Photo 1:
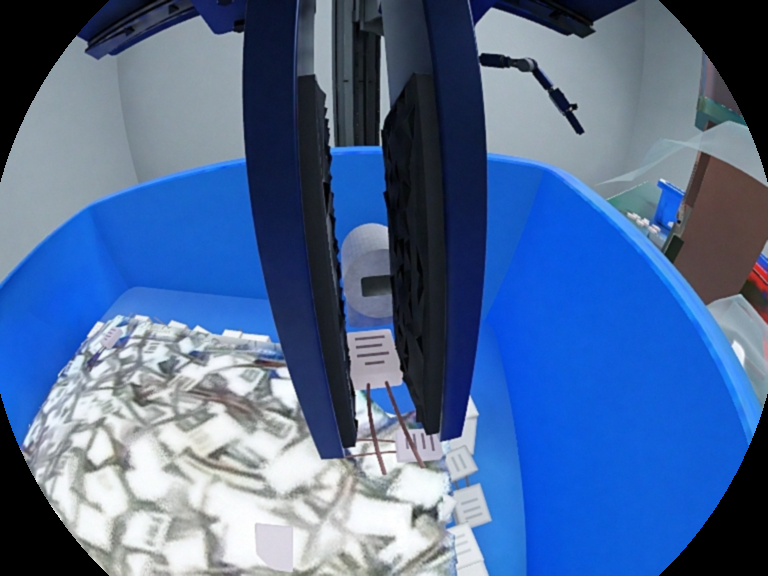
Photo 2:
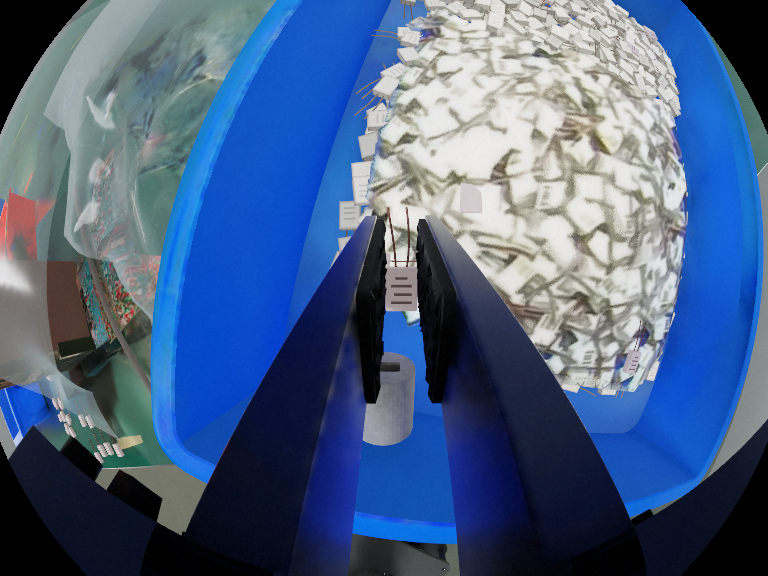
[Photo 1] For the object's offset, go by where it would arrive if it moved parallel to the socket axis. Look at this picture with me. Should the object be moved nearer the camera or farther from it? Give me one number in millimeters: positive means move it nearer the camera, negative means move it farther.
+1.3 mm

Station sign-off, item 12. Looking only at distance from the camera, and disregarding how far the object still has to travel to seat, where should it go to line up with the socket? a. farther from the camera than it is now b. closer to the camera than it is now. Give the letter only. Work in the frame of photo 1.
b

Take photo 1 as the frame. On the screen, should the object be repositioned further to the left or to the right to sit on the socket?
It should be repositioned further to the right.
